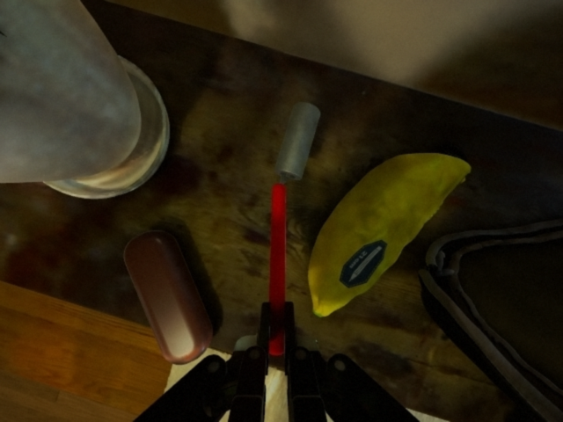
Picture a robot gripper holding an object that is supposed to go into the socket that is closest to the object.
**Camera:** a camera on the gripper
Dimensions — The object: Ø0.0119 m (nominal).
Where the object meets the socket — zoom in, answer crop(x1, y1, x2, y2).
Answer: crop(220, 140, 320, 240)
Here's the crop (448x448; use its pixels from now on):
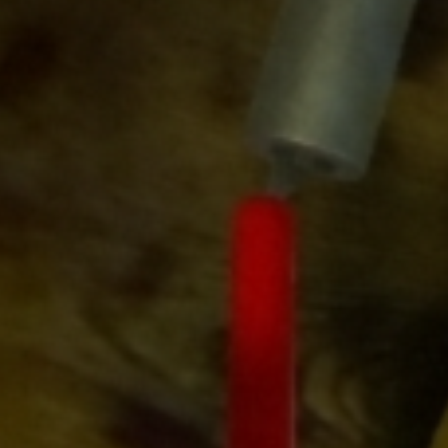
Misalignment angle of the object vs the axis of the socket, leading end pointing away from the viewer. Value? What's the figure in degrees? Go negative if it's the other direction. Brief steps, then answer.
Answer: If it were straight, the object would be seen about 80° from end-on
It's seen about 63° from end-on
Its tail end leans 80 - 63 = 17° toward the viewer, so its leading end points away from the viewer
Answer: 17
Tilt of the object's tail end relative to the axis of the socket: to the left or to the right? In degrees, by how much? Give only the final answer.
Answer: right, 14°
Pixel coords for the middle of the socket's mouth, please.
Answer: [302, 159]
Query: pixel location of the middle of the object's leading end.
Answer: [264, 204]
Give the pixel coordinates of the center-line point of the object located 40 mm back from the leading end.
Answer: [261, 399]
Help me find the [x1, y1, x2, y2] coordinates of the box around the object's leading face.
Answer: [236, 191, 292, 216]
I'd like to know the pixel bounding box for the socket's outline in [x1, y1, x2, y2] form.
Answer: [268, 146, 336, 171]
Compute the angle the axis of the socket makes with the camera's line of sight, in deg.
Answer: 77°
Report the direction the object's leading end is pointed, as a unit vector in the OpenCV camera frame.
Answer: [0.01, -0.94, 0.33]
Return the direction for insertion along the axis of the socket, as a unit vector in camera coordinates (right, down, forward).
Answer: [0.28, -0.96, 0.05]
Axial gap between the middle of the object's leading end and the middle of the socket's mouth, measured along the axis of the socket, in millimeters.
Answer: 10.0 mm
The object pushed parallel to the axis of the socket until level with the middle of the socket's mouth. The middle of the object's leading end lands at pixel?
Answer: [278, 157]
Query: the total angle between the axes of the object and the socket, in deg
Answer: 23°
